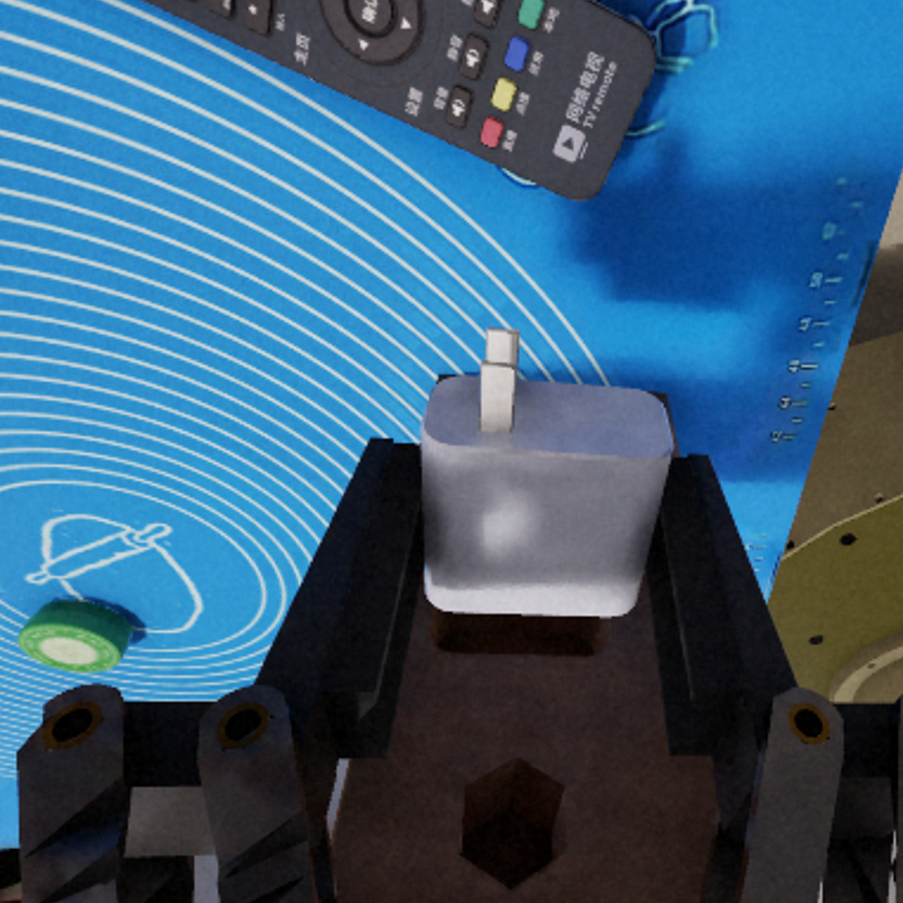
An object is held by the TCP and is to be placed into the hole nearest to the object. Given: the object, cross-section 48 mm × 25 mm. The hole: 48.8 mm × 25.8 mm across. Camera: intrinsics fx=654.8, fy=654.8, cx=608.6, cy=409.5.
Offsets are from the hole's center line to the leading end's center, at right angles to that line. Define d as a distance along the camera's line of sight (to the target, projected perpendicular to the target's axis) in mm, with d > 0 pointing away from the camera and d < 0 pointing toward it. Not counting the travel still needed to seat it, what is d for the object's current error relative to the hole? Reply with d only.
-10
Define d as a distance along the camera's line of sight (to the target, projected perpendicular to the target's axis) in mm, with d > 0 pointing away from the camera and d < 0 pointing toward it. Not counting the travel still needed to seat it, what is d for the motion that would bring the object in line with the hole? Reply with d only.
10
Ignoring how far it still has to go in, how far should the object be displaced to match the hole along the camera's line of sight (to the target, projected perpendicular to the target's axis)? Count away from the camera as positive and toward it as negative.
+10 mm
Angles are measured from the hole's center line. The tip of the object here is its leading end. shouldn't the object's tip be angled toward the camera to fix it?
no
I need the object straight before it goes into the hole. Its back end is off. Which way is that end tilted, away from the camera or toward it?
Away from the camera.
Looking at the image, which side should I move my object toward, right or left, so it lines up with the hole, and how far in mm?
Left, 2 mm
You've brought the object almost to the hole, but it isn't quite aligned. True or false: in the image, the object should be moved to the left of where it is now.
True
